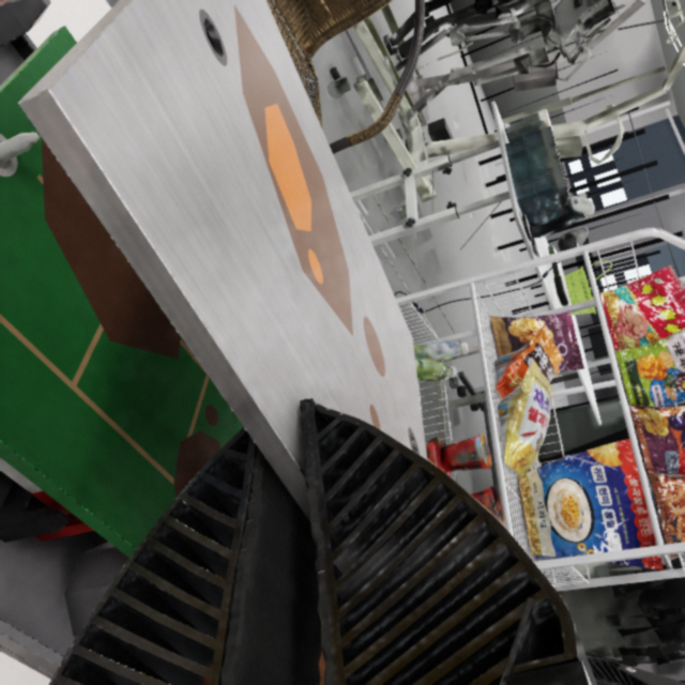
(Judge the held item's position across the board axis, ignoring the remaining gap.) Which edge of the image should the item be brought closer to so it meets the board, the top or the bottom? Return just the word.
bottom
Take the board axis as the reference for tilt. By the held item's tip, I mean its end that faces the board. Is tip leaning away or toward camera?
toward
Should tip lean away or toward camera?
away
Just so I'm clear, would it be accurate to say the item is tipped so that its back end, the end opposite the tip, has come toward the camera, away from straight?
No
